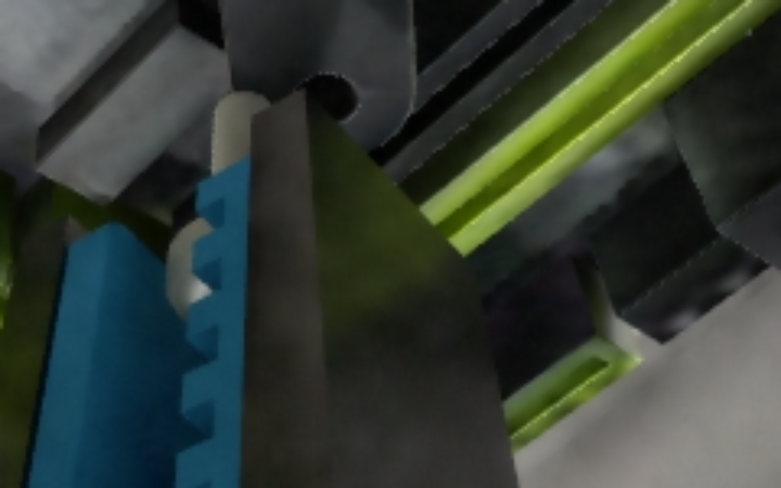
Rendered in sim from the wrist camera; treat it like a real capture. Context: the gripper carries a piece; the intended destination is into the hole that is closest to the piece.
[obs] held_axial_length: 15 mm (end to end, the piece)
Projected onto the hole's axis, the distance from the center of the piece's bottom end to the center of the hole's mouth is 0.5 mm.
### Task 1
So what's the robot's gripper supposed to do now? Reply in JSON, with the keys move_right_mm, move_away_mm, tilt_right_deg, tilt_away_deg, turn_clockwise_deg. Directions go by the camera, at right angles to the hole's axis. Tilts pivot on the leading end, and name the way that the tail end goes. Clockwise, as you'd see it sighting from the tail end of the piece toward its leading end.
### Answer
{"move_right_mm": 5.3, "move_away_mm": 0.5, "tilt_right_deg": 5, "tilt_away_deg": 0, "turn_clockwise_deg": 0}
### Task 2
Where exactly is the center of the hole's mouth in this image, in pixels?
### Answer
(325, 101)
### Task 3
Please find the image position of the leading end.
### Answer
(244, 110)
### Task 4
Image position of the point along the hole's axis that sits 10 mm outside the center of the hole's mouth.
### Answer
(343, 219)
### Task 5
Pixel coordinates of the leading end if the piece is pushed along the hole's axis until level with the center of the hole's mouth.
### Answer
(244, 105)
